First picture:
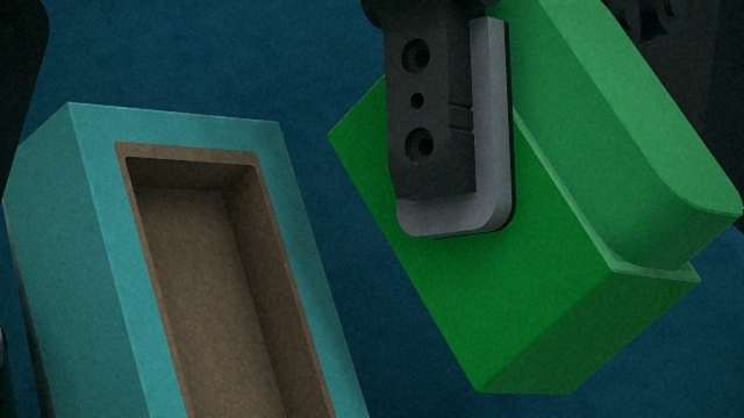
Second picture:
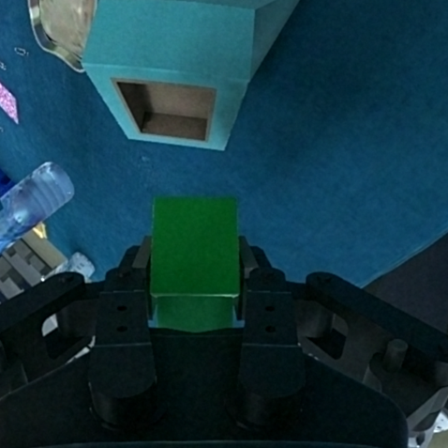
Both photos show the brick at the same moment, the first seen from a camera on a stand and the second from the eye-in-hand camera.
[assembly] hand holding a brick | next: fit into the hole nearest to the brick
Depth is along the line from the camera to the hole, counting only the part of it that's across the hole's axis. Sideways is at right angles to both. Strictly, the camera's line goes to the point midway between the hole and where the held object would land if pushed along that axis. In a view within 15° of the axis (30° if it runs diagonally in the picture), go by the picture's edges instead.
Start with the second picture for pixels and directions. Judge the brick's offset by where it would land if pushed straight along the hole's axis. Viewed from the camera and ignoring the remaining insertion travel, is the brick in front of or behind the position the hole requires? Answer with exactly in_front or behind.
behind
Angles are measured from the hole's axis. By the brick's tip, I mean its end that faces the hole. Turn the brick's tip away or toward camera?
toward
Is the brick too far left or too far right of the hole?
right
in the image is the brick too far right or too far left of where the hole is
too far right
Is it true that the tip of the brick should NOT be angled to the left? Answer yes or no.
yes
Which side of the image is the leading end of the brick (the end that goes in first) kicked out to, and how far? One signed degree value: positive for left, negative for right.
6.4°
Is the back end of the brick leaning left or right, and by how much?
Right, 6.4°
